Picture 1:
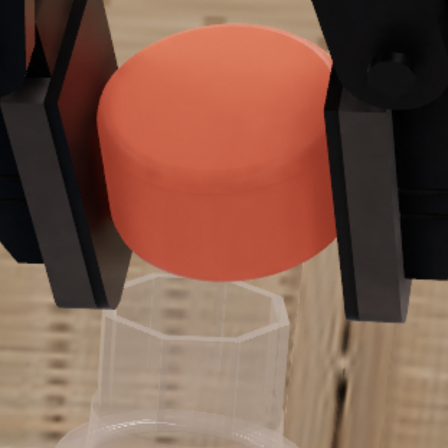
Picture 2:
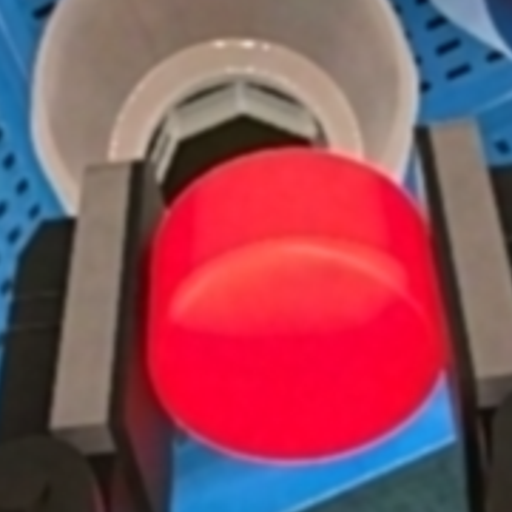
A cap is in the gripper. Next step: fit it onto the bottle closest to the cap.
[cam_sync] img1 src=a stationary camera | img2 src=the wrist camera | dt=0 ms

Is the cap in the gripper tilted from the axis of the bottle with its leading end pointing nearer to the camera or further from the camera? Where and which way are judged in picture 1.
further

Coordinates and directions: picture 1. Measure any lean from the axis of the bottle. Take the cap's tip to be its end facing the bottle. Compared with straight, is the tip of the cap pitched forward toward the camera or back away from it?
The tip is pitched back away from the camera.

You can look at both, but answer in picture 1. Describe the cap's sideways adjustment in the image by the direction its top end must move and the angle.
Right, 8°

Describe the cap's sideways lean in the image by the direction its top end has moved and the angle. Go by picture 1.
Left, 8°

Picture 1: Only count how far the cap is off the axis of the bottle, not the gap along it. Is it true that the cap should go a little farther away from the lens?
Yes

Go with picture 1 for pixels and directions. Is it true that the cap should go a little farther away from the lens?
Yes
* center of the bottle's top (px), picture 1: (195, 305)
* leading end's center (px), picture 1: (233, 203)
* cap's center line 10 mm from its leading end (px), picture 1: (227, 139)
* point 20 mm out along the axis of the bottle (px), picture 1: (207, 150)
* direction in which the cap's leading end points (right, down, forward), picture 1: [0.10, 0.73, 0.67]
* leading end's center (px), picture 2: (292, 253)
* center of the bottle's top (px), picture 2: (244, 202)
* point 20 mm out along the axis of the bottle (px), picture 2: (252, 247)
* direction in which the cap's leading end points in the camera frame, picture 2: [-0.08, -0.55, 0.83]
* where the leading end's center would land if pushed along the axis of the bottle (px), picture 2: (282, 220)
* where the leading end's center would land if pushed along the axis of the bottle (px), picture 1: (224, 318)

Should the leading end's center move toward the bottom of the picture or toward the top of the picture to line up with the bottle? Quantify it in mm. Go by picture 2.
up, 2.2 mm

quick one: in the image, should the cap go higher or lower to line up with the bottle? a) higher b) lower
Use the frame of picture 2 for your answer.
a

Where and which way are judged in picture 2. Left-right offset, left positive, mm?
-4.4 mm

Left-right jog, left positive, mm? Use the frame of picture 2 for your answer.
4.4 mm
